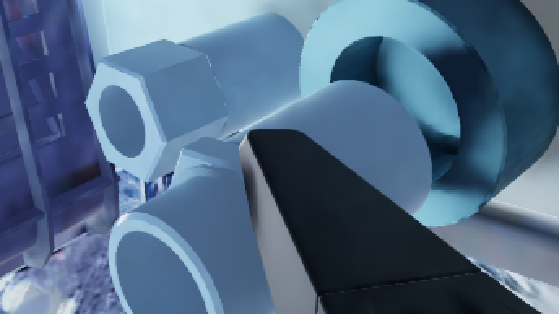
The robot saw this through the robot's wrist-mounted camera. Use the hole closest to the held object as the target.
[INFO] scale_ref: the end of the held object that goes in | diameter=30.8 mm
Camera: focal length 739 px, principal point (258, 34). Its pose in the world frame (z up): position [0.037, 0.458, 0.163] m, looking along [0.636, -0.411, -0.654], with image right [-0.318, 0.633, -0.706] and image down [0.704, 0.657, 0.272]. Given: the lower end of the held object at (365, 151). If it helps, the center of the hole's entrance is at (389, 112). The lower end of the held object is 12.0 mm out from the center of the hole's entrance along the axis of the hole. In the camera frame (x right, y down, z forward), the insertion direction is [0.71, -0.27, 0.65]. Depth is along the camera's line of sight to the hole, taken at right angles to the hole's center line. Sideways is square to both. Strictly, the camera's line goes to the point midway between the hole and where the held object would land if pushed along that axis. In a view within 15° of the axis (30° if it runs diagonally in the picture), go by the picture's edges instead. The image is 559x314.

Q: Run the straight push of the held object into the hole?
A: No. Swing the held object's tail end 2° up in the image and 4° farther from the camera, pivoting on its leading end. Shift the held object 4.3 mm up in the image. Then push it straight in.
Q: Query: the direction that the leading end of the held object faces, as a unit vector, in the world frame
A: [0.05, -0.06, -1.00]
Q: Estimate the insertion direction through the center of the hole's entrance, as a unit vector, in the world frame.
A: [0.00, 0.00, -1.00]
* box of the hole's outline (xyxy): [329, 36, 460, 186]
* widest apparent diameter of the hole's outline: 161 px
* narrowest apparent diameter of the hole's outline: 117 px
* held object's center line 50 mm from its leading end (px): (187, 275)
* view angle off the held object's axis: 42°
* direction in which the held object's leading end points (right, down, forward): [0.65, -0.27, 0.70]
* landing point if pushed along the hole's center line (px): (399, 129)
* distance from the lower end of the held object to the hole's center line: 4.3 mm
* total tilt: 4°
